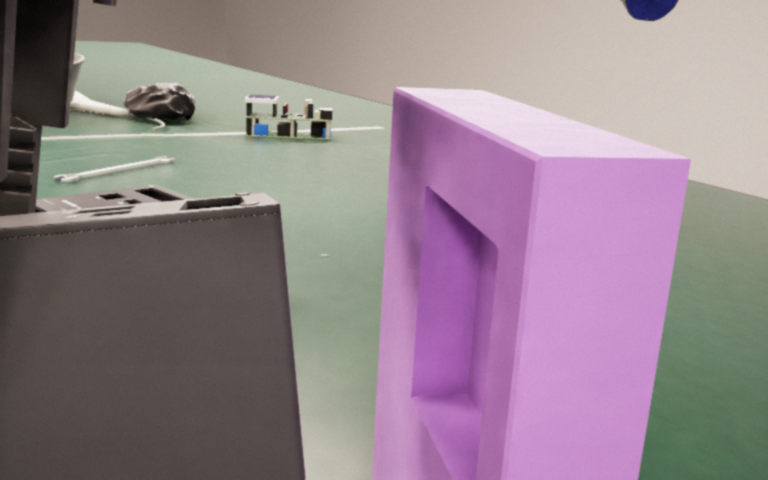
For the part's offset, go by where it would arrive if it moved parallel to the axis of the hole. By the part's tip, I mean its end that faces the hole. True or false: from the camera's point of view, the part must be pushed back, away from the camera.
False
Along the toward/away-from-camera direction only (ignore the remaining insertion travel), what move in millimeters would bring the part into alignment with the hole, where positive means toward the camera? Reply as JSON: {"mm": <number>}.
{"mm": 8.4}
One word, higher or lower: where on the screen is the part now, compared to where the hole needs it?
higher
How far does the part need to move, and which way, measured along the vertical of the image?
3.7 mm toward the bottom
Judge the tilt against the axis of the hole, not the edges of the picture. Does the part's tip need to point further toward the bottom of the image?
Yes
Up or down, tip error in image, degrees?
Up 5°
